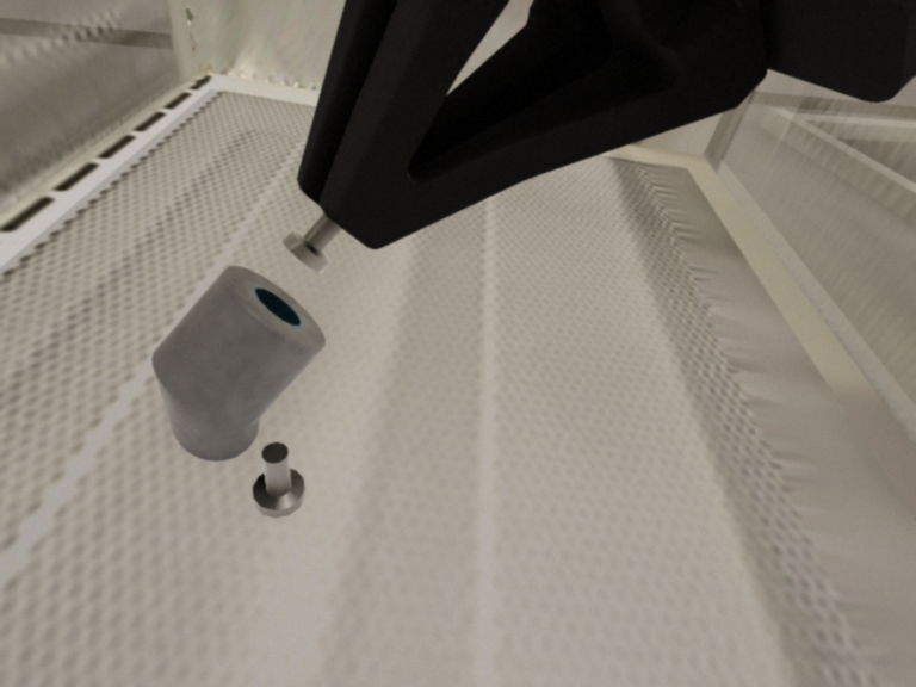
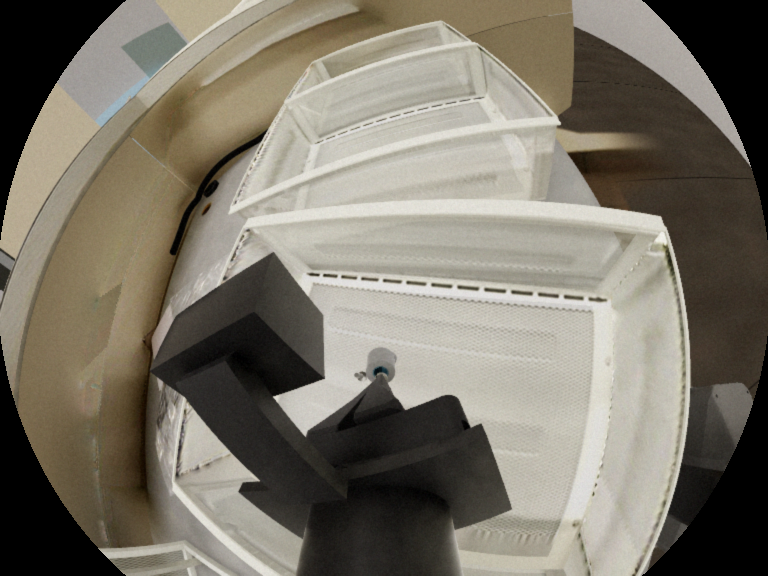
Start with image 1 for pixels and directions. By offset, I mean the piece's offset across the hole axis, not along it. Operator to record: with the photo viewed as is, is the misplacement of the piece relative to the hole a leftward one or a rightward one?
Leftward
